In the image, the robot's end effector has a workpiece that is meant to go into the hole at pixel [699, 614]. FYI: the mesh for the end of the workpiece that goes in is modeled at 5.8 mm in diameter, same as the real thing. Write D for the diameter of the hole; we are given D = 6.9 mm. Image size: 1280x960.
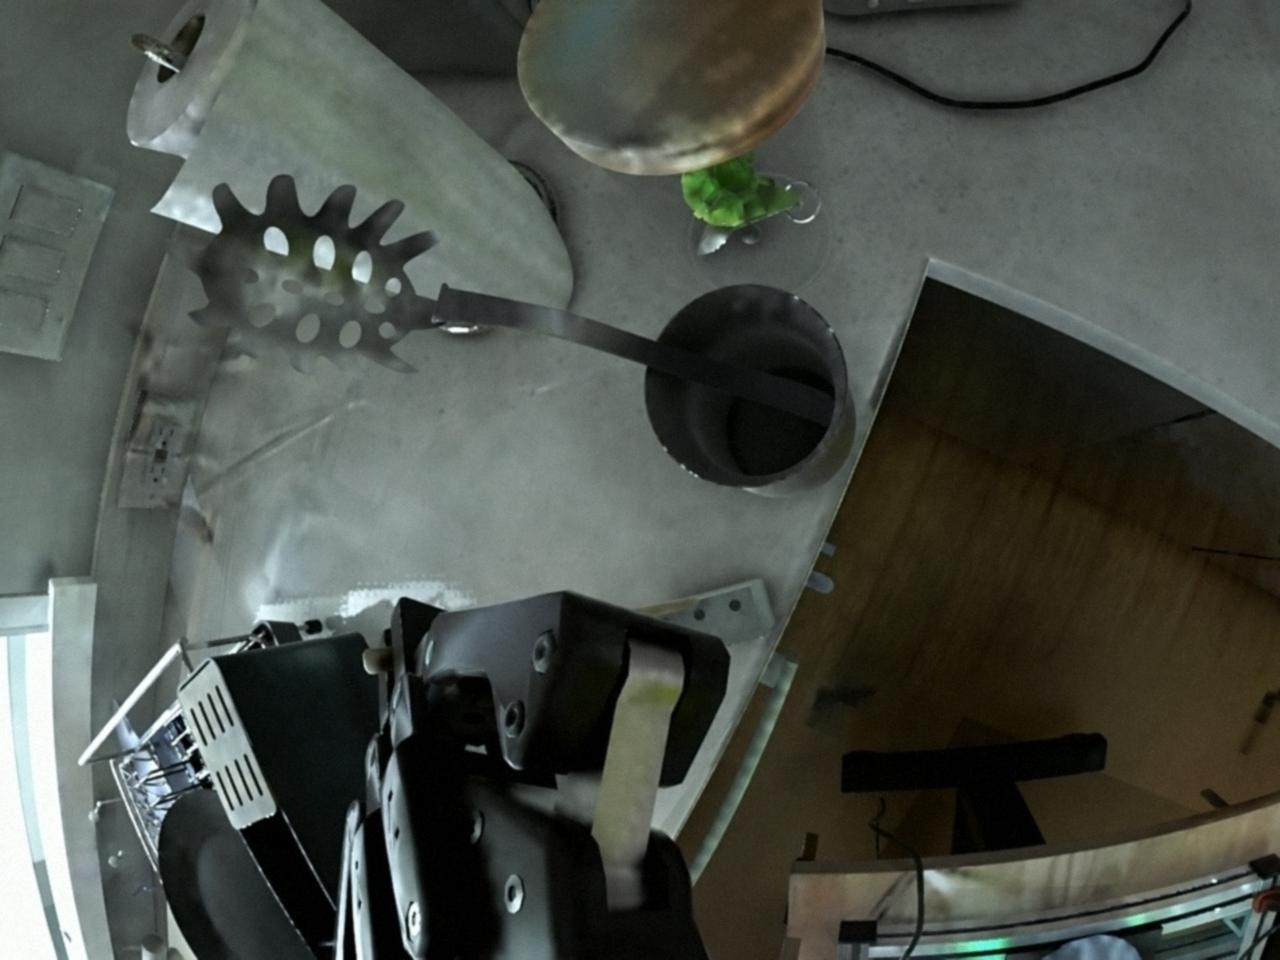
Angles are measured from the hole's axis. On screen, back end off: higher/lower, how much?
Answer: Higher, 4°
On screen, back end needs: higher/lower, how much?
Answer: Lower, 4°
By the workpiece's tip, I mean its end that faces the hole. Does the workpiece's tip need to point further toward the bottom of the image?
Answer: No
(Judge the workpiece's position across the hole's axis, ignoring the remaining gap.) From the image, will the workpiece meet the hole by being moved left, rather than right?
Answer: No
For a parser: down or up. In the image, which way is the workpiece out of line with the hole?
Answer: up
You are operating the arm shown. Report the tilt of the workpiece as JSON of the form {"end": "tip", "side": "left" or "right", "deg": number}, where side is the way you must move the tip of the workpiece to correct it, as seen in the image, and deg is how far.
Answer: {"end": "tip", "side": "left", "deg": 5}
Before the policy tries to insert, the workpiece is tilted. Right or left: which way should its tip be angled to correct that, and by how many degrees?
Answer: Left, 5 degrees
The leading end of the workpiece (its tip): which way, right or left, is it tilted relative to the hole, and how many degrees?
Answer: Right, 5°
